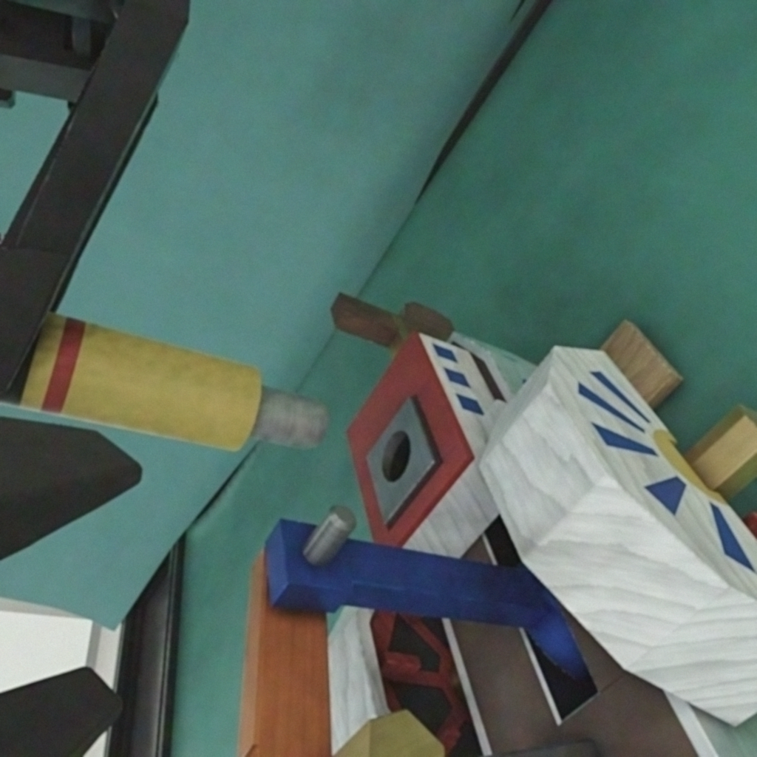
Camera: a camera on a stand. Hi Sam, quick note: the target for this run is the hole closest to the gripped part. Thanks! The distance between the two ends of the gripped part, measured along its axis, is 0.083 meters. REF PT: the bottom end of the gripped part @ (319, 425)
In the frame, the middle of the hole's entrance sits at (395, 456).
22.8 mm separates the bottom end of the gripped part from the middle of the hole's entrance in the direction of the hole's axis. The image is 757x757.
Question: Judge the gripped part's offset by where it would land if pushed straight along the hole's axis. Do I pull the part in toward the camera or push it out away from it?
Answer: Pull it in toward the camera, 4.7 mm.
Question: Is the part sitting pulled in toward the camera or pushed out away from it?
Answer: Pushed out away from the camera, 4.7 mm.
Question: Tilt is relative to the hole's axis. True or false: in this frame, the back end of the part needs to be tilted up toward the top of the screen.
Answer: True
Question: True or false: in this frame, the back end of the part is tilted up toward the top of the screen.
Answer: False
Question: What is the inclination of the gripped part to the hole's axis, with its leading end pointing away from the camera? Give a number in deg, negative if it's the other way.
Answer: 0
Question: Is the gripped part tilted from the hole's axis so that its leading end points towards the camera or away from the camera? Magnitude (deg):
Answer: 0°
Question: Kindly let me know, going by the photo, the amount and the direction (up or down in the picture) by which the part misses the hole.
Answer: Up, 2.6 mm
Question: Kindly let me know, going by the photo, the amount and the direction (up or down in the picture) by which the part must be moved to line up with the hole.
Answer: Down, 2.6 mm
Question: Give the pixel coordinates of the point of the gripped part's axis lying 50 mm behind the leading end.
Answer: (127, 381)
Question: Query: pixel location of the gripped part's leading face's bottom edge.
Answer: (313, 449)
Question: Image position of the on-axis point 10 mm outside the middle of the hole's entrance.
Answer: (365, 448)
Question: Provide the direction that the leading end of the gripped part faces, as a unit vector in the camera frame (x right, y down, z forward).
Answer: [0.85, 0.24, 0.46]
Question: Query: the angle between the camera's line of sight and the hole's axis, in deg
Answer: 60°
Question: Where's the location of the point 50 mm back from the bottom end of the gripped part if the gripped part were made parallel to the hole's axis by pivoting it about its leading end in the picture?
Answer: (129, 374)
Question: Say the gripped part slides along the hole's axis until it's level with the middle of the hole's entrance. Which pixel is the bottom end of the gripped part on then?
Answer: (390, 445)
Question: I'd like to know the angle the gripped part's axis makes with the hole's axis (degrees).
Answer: 2°
